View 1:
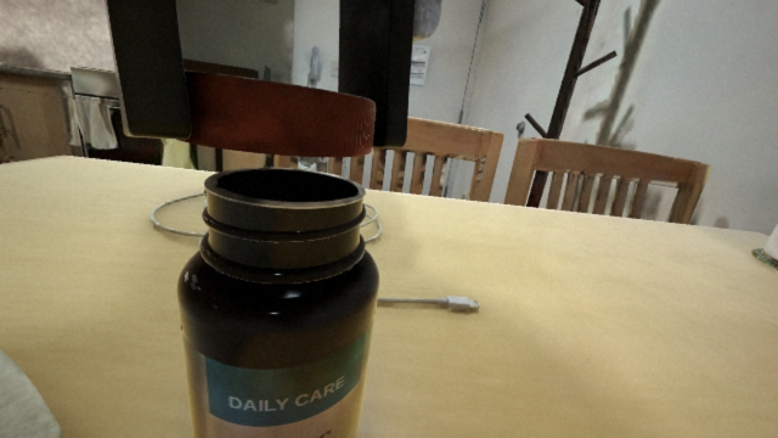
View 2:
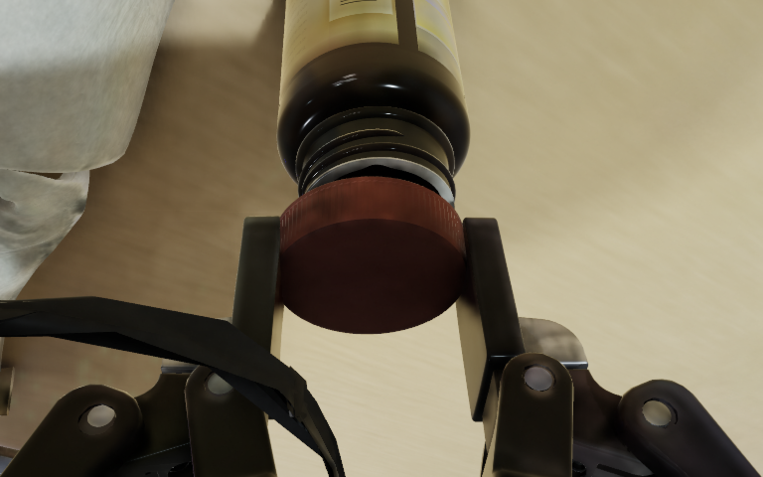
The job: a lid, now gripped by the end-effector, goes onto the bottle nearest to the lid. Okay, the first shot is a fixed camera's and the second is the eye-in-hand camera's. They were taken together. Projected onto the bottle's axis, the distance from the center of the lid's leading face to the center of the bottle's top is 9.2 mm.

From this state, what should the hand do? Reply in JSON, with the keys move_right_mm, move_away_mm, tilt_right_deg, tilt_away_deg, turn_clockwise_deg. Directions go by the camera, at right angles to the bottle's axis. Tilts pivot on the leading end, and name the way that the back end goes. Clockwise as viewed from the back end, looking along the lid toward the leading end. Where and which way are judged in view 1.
{"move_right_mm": 2.6, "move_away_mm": -0.4, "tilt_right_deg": 0, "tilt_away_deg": 0, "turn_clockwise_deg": 0}
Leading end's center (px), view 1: (280, 140)
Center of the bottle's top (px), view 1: (291, 182)
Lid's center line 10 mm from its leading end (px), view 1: (280, 92)
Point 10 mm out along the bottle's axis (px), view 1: (292, 138)
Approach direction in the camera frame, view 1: [-0.13, 0.94, 0.32]
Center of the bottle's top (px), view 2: (377, 214)
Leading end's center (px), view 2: (369, 242)
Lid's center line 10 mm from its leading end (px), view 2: (370, 279)
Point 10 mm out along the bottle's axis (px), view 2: (379, 249)
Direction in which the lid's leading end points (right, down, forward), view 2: [-0.03, -0.77, 0.64]
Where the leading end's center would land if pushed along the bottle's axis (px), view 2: (368, 210)
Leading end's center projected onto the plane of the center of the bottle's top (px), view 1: (279, 181)

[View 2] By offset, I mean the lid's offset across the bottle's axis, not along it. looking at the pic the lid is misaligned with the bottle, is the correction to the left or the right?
to the right

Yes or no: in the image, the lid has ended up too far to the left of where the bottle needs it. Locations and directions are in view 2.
Yes
